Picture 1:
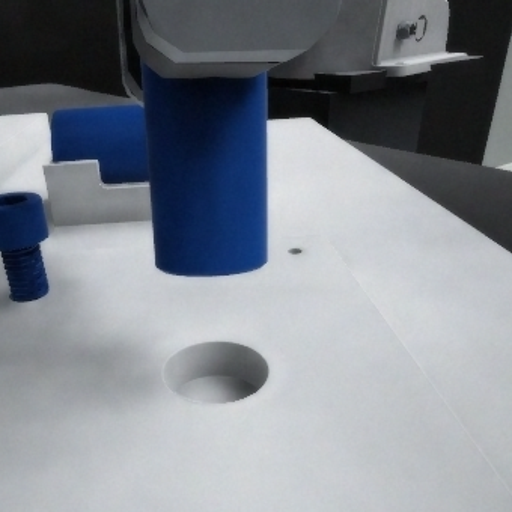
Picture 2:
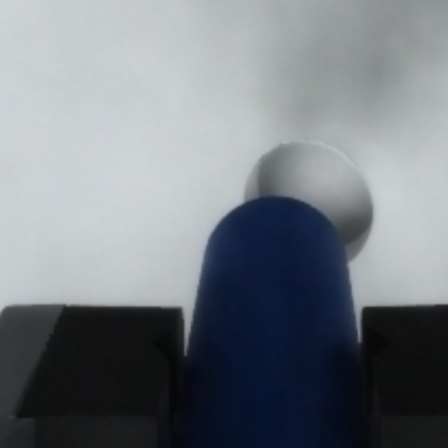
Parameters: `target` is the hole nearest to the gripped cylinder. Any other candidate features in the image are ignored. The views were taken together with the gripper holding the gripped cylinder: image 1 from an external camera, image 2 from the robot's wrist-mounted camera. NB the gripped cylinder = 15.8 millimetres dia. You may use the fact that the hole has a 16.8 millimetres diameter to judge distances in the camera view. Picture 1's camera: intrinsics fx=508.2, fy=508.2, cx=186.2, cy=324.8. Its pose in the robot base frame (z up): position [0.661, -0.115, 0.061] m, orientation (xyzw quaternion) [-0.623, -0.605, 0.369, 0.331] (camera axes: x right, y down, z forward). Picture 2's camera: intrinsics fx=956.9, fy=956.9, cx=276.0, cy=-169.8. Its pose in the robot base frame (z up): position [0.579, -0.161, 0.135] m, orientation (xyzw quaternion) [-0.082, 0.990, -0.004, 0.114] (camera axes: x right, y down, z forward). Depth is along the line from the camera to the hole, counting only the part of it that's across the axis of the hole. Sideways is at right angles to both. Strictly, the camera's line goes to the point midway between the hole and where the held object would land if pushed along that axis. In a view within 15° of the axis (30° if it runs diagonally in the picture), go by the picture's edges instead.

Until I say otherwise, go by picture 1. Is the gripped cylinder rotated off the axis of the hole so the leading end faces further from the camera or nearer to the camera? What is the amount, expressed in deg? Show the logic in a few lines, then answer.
If it were straight, the gripped cylinder would be seen about 66° from end-on
It's seen about 79° from end-on
Its rear end leans 79 - 66 = 13° further from the camera, so its leading end points nearer to the camera
Final answer: 13° nearer
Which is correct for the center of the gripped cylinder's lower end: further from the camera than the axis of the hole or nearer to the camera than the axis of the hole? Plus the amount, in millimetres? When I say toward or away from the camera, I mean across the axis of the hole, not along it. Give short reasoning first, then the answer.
Picture 1: leading end at [211, 265], hole at [215, 369]
Picture 2: leading end at [275, 266], hole at [307, 207]
Let g be the gap along the axis, d the offset away from picture 1's camera, and s the offset to the right in picture 1
s ≈ 0.0 mm
In picture 1 it looks 14.7 mm out along the axis: 0.81 g + 0.58 d = 14.7
In picture 2 it looks 0.0 mm across the axis (right is positive): 0.95 d + 0.3 s = 0.0
Solving: g = 18.1 mm, d = 0.0 mm
Final answer: 0.0 mm
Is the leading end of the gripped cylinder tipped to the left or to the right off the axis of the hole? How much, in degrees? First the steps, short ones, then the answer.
Leading end at [211, 265]
20 mm back along its center line: [205, 113]
If it were straight, that would be at [205, 114]
The difference has a component of 0.1 px to the left
At about 7.96 px/mm, that's 0.1 / 7.96 = 0.0 mm
Its rear end leans asin(0.0 / 20) = 0° that way
Final answer: 0°
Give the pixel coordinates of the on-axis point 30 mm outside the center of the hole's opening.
[208, 180]
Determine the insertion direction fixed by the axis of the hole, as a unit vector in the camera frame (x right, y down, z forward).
[0.06, 0.86, 0.51]
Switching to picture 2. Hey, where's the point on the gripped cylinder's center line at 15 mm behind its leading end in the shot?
[273, 341]
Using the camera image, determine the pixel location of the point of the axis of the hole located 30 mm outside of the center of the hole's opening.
[247, 317]
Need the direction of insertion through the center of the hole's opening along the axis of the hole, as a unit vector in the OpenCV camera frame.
[0.23, 0.03, 0.97]
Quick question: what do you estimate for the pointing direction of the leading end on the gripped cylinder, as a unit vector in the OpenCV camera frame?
[0.01, -0.01, 1.00]
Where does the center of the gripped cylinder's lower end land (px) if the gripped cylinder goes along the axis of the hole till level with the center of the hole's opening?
[307, 207]
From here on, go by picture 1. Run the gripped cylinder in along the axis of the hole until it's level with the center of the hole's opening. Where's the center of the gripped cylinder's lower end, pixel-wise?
[215, 369]
